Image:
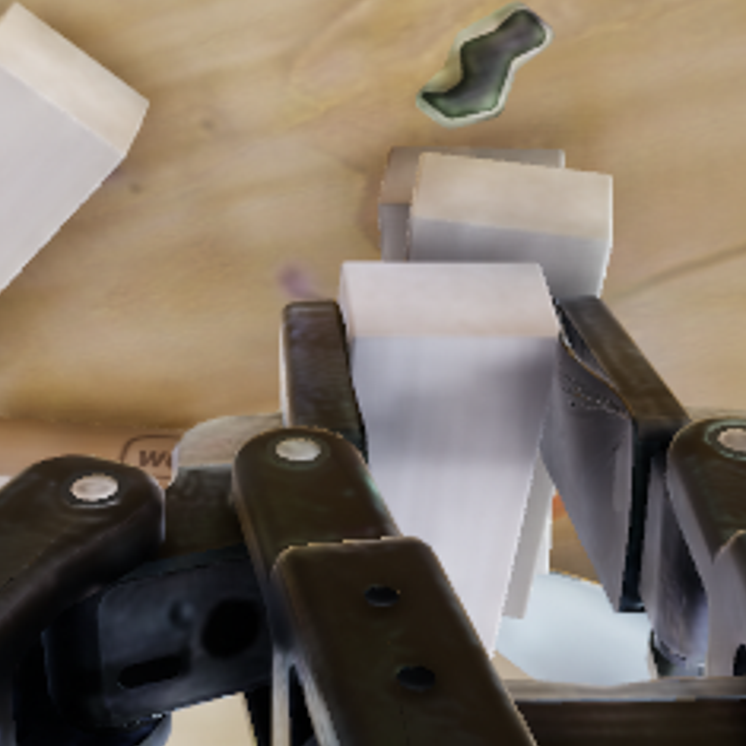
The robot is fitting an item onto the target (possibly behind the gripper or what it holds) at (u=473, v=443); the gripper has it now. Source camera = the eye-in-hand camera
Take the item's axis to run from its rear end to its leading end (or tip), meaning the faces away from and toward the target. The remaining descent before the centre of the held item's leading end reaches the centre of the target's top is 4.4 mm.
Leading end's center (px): (409, 475)
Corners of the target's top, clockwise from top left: (406, 213), (616, 239), (526, 624), (366, 596)
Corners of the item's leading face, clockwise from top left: (340, 259), (540, 260), (463, 644), (306, 645)
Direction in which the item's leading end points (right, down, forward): [-0.03, -0.61, 0.79]
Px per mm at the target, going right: 7.3
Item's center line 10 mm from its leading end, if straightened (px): (401, 531)
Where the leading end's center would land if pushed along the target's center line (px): (413, 452)

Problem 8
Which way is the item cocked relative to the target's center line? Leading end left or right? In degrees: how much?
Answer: 13.1° left

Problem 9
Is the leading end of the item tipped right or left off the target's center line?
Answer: Left

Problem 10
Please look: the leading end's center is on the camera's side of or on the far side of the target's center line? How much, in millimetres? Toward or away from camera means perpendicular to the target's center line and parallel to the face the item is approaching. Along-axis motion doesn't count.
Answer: 3.6 mm to the far side

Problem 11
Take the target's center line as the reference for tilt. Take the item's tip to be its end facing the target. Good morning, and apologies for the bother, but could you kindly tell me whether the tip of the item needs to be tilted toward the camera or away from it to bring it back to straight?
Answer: Toward

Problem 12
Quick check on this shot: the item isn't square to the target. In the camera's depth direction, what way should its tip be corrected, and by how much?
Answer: Toward the camera, 1.7°
